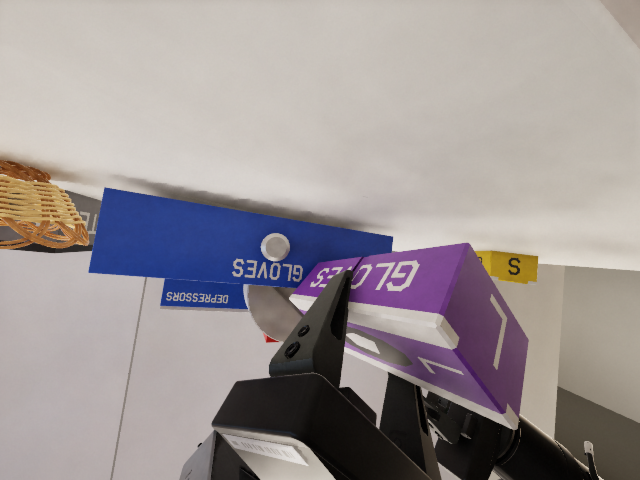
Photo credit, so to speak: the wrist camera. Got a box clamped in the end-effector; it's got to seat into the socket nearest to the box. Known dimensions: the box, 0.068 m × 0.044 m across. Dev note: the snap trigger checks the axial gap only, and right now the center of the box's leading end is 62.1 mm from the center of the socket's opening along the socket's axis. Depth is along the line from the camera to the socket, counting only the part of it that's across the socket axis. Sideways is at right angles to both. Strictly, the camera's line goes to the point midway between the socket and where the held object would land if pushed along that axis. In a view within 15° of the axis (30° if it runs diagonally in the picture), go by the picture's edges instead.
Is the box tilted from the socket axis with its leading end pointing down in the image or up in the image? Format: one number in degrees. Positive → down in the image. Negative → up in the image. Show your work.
Leading end at (327, 304)
50 mm back along its center line: (364, 311)
If it were straight, that would be at (359, 324)
The difference has a component of 13.6 px up in the image
At about 1.41 px/mm, that's 13.6 / 1.41 = 9.6 mm
Its rear end leans asin(9.6 / 50) = 11° that way, so its leading end points down in the image
Final answer: +11
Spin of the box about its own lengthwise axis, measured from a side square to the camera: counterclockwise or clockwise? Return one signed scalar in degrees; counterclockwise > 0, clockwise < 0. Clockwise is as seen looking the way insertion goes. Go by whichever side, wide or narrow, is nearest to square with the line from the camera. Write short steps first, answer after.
Across its leading end, its midline runs from (313, 324) to (340, 286)
Square to the camera, that would run from (323, 329) to (331, 281)
So it's rolled about 32° clockwise
Final answer: -32
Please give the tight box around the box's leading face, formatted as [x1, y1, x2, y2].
[287, 261, 360, 348]
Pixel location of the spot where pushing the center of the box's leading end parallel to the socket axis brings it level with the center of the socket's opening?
(303, 290)
